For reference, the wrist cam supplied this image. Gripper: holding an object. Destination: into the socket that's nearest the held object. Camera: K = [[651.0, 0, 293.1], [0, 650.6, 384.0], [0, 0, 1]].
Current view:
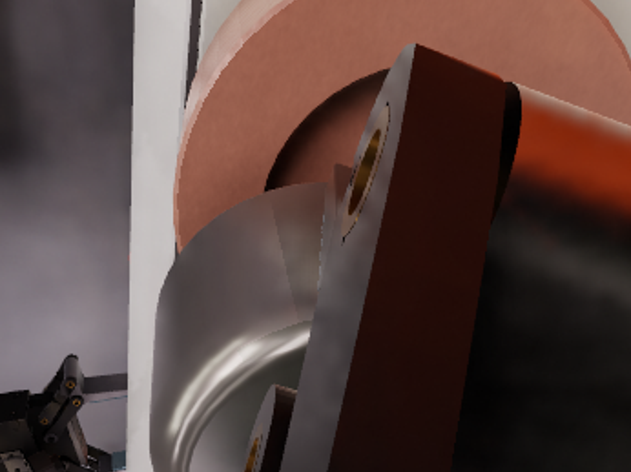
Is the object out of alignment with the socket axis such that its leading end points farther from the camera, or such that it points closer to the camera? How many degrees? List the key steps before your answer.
Leading end at (311, 327)
10 mm back along its center line: (318, 356)
If it were straight, that would be at (316, 356)
The difference has a component of 0.9 px farther from the camera
At about 3.99 px/mm, that's 0.9 / 3.99 = 0.2 mm
Its tail end leans asin(0.2 / 10) = 1° that way, so its leading end points closer to the camera
Answer: Closer, 1°

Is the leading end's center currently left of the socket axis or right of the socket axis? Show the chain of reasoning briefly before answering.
Leading end at (311, 327), socket at (408, 223)
Gap along the axis ≈ 16.8 mm
Pushed straight in, it lands at (304, 284)
Its miss has a component of 117.2 px left
Scale that way ≈ 4.54 px/mm
Offset = 117.2 / 4.54 = 25.8 mm
Answer: Left

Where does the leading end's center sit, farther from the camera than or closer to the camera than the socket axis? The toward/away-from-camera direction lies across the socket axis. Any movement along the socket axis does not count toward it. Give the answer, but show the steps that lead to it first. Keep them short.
Leading end at (311, 327), socket at (408, 223)
Gap along the axis ≈ 16.8 mm
Pushed straight in, it lands at (304, 284)
Its miss has a component of 26.0 px farther from the camera
Scale that way ≈ 3.91 px/mm
Offset = 26.0 / 3.91 = 6.6 mm
Answer: Farther

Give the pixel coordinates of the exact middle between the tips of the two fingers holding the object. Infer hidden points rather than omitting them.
(323, 369)

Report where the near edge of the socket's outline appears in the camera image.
(374, 72)

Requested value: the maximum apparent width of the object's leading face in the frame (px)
309 px

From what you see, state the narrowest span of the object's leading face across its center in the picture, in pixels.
249 px

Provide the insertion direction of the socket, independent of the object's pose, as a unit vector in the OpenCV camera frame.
[-0.08, -0.65, 0.76]

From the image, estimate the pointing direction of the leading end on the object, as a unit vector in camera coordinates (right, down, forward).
[-0.13, -0.65, 0.75]

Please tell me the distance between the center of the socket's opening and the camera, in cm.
14.7 cm

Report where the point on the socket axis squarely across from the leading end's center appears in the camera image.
(426, 262)

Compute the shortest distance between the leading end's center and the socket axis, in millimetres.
26.7 mm
